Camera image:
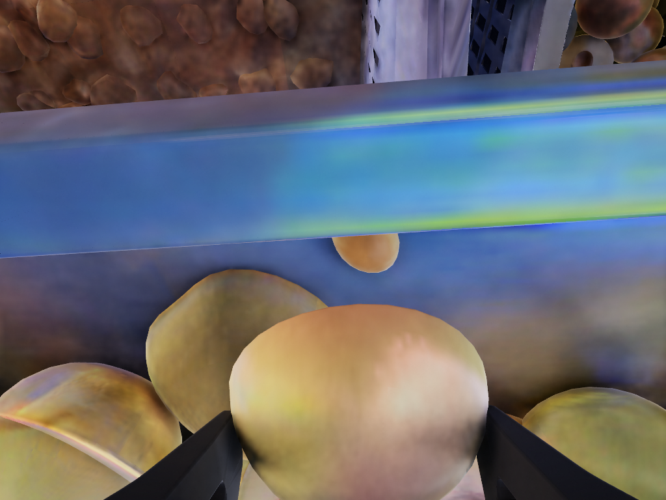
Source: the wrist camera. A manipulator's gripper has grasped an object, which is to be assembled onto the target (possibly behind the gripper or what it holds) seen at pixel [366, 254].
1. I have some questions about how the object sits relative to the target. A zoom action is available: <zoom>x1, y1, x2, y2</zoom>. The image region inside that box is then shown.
<zoom>140, 90, 550, 500</zoom>
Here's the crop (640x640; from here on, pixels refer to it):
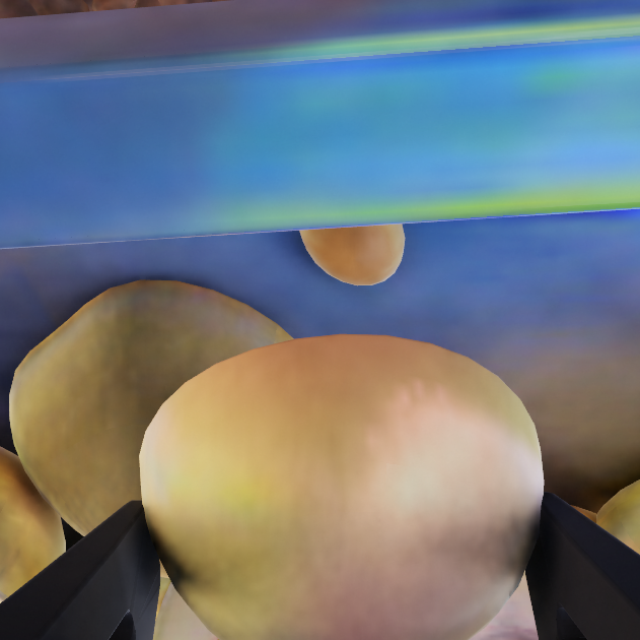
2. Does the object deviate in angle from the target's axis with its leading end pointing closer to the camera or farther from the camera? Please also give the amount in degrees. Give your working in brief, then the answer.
Leading end at (341,471)
20 mm back along its center line: (347,611)
If it were straight, that would be at (348,605)
The difference has a component of 6.5 px farther from the camera
At about 4.58 px/mm, that's 6.5 / 4.58 = 1.4 mm
Its tail end leans asin(1.4 / 20) = 4° that way, so its leading end points closer to the camera
So: 4 degrees closer
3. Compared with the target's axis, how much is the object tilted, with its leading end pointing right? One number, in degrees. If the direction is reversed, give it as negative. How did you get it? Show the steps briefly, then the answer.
Leading end at (341,471)
20 mm back along its center line: (347,611)
If it were straight, that would be at (348,605)
The difference has a component of 1.2 px left
At about 8.26 px/mm, that's 1.2 / 8.26 = 0.1 mm
Its tail end leans asin(0.1 / 20) = 0° that way
So: 0
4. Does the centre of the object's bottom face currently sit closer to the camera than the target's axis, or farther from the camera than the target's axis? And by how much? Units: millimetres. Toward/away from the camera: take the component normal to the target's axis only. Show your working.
Leading end at (341,471), target at (353,257)
Gap along the axis ≈ 40.0 mm
Pushed straight on, it lands at (332,294)
Its miss has a component of 35.9 px farther from the camera
Scale that way ≈ 4.44 px/mm
Offset = 35.9 / 4.44 = 8.1 mm
So: 8.1 mm farther
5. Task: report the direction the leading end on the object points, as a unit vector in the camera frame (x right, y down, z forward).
[0.00, -0.63, 0.77]
